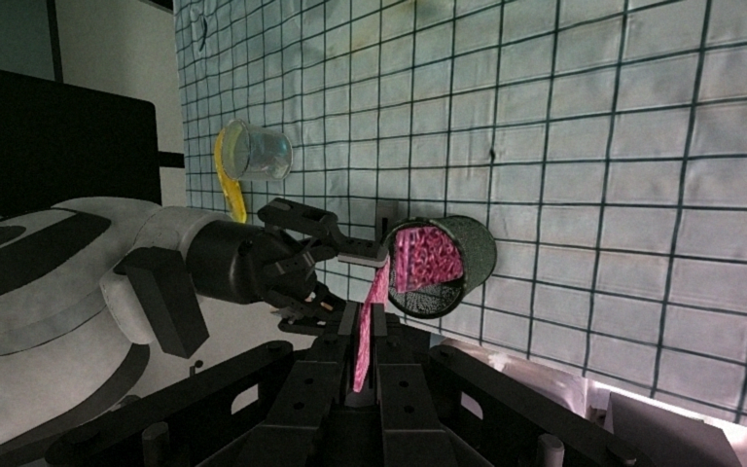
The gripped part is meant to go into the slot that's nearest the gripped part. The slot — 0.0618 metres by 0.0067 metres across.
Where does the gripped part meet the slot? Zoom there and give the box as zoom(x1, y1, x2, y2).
zoom(300, 180, 530, 410)
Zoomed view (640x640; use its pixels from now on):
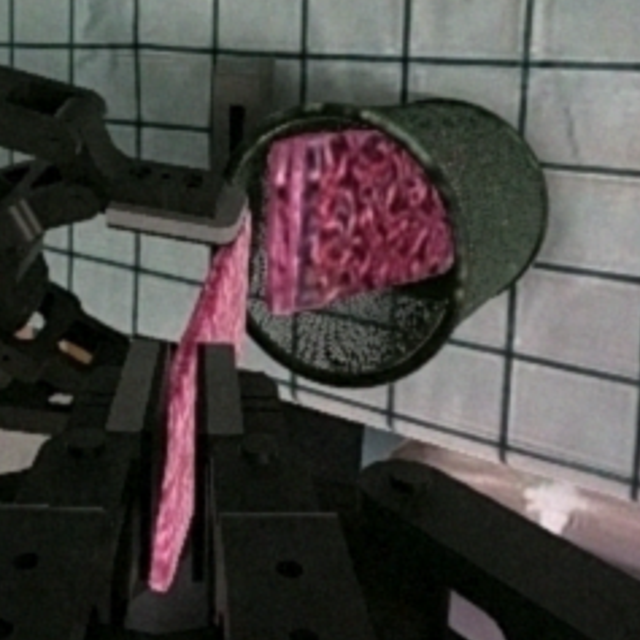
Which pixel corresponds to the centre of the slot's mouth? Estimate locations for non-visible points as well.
(234, 179)
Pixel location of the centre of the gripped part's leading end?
(240, 281)
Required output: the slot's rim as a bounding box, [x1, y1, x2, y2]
[224, 104, 245, 251]
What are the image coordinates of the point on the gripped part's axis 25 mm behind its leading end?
(222, 333)
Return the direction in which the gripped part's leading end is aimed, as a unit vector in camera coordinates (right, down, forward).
[0.25, -0.47, 0.84]
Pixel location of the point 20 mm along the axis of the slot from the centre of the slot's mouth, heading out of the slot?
(234, 194)
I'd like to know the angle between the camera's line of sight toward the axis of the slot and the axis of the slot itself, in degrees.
17 degrees
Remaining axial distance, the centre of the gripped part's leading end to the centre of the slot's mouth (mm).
Can't tell exactly from this far: probably 54 to 90 mm. A closer look would settle it.
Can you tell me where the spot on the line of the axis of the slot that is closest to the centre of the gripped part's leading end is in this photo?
(231, 247)
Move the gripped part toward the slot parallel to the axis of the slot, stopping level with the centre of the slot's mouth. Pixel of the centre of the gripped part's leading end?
(241, 207)
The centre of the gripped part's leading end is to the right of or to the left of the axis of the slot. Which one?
right
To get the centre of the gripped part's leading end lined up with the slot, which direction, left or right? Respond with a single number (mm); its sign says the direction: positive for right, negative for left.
-3
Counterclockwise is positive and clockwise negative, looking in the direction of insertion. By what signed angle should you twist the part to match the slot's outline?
+3°
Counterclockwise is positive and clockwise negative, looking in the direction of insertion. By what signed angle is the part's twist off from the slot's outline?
-3°
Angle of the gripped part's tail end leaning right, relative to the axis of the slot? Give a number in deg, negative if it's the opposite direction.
-12
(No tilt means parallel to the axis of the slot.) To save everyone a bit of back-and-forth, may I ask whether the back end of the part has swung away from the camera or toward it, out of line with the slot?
Away
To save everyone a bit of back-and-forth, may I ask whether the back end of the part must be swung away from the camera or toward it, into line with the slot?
Toward
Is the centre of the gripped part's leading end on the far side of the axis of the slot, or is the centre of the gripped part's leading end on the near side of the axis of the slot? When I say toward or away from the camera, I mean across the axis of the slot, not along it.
far side
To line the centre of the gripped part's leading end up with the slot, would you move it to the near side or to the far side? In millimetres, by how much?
near side, 12 mm
